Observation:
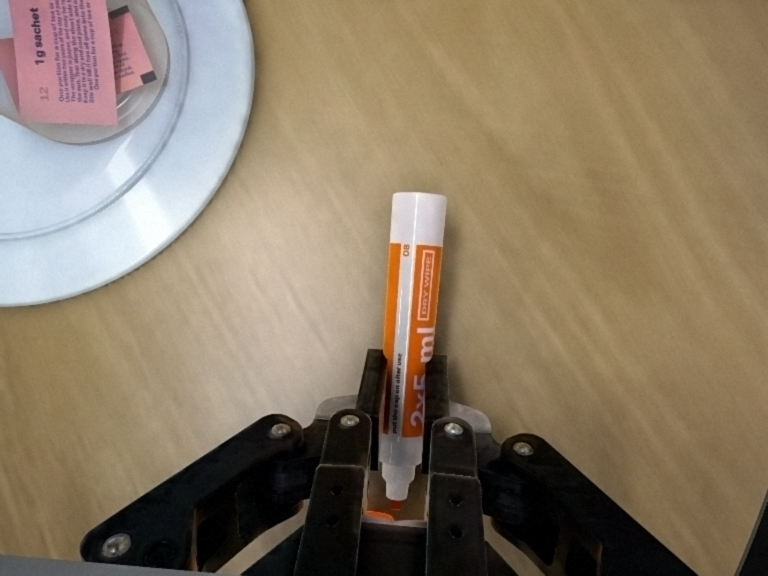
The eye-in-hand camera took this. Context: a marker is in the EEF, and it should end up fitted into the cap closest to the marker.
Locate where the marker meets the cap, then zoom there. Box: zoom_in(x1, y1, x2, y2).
zoom_in(330, 420, 460, 550)
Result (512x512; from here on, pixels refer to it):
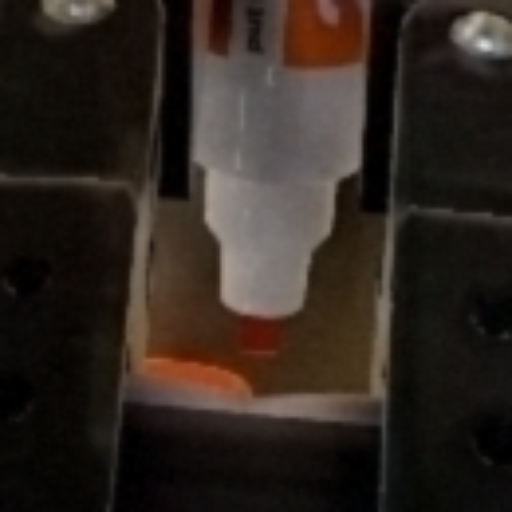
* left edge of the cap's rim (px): (93, 372)
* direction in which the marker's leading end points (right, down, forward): [-0.08, 1.00, 0.05]
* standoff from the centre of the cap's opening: 2 mm
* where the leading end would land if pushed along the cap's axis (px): (255, 381)
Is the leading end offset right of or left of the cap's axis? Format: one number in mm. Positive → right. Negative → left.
8
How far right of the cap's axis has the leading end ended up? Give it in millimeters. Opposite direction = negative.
8
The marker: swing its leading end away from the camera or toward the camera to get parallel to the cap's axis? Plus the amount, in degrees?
toward, 12°
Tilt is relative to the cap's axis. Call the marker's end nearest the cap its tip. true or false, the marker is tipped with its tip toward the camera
false
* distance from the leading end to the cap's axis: 8 mm
